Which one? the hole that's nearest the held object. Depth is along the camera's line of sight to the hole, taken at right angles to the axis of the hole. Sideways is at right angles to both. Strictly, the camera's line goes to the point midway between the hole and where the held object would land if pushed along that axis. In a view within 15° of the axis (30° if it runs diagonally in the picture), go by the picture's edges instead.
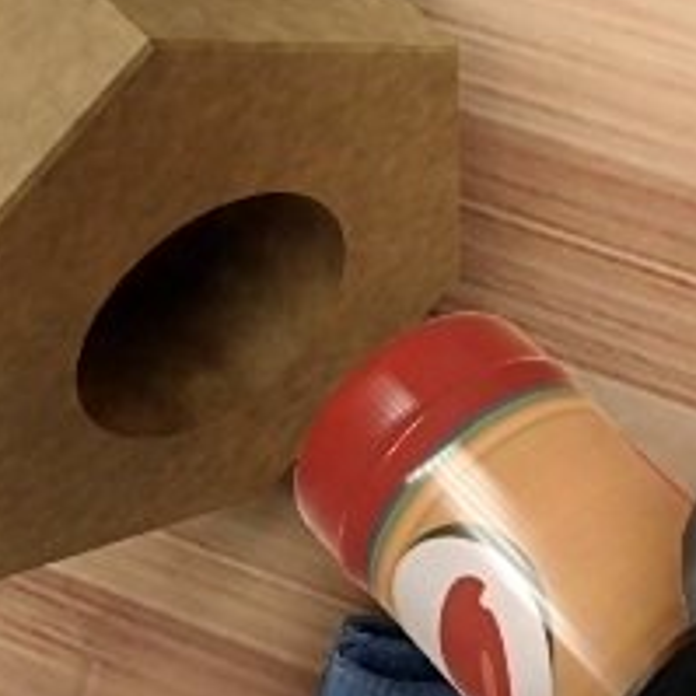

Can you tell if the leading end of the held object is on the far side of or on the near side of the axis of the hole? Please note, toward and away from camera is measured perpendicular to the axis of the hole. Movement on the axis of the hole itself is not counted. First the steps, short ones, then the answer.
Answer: Leading end at (402, 412), hole at (220, 319)
Gap along the axis ≈ 20.4 mm
Pushed straight in, it lands at (296, 307)
Its miss has a component of 42.5 px to the far side
Scale that way ≈ 4.62 px/mm
Offset = 42.5 / 4.62 = 9.2 mm
Answer: Far side

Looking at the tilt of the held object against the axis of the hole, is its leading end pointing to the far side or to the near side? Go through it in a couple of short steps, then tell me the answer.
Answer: Leading end at (402, 412)
30 mm back along its center line: (563, 577)
If it were straight, that would be at (572, 579)
The difference has a component of 6.9 px to the near side
At about 2.54 px/mm, that's 6.9 / 2.54 = 2.7 mm
Its tail end leans asin(2.7 / 30) = 5° that way, so its leading end points to the far side
Answer: Far side

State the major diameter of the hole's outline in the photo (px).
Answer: 317

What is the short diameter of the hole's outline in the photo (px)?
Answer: 178

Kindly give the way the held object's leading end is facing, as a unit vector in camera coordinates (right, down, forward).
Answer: [-0.69, -0.62, 0.38]

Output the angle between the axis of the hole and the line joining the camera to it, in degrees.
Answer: 57
